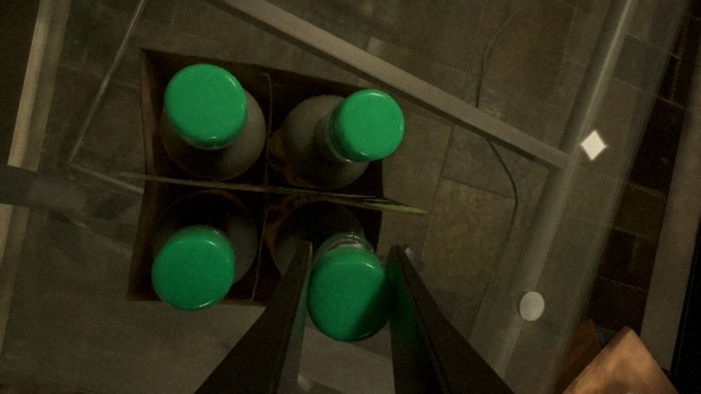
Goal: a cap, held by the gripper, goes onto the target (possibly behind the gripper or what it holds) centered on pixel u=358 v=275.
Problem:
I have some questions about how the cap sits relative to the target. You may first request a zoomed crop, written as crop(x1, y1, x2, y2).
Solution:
crop(240, 190, 400, 350)
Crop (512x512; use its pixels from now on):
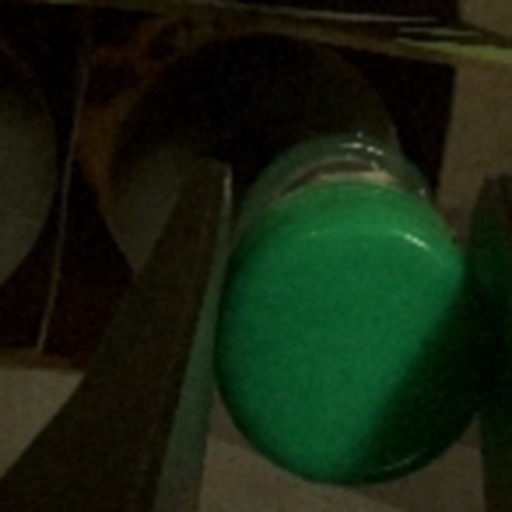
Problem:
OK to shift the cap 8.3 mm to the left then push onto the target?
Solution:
Not yet. That move goes the wrong way. Tilt the cap's tail end 14° to the right, pivoting on its leading end. Move the cap 8.3 mm to the right. Then guide it straight on.
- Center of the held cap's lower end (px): [347, 306]
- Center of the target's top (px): [380, 272]
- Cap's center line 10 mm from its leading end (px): [351, 333]
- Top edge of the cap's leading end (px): [347, 178]
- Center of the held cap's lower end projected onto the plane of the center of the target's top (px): [309, 271]
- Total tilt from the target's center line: 14°
